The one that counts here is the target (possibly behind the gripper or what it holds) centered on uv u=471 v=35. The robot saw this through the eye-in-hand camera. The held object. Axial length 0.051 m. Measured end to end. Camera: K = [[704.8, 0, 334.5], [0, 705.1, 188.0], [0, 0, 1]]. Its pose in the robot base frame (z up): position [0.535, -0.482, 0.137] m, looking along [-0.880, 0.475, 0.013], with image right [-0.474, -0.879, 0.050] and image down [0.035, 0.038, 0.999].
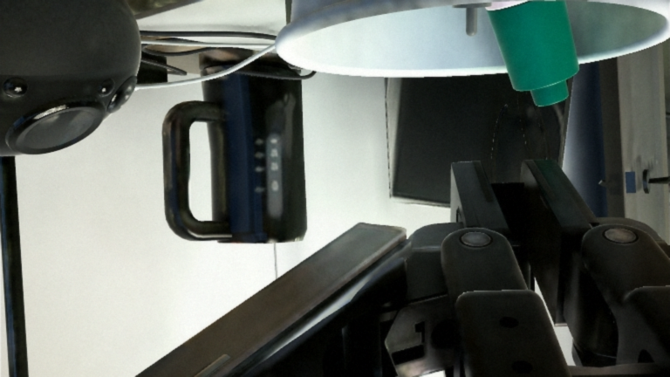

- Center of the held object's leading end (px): (500, 184)
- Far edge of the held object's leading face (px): (499, 185)
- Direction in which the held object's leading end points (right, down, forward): [-0.03, -1.00, 0.04]
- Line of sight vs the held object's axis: 87.6°
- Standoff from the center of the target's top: 35 mm
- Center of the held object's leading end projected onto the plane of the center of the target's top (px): (492, 33)
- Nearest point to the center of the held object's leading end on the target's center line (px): (478, 185)
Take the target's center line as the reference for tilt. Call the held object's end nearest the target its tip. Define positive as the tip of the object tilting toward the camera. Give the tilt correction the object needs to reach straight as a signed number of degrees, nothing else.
3.4
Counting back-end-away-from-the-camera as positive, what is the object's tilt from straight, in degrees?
-3.4 degrees
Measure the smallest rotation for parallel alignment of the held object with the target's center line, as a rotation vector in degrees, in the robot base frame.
[-1, -3, 0]
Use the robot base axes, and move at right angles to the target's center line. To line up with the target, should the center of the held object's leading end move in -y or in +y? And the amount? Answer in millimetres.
+y, 5 mm
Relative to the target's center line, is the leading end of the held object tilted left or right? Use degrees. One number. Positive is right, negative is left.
0.3
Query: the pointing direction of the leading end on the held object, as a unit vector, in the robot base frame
[-0.06, 0.01, -1.00]
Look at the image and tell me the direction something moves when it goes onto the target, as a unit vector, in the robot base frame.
[0.00, 0.00, -1.00]
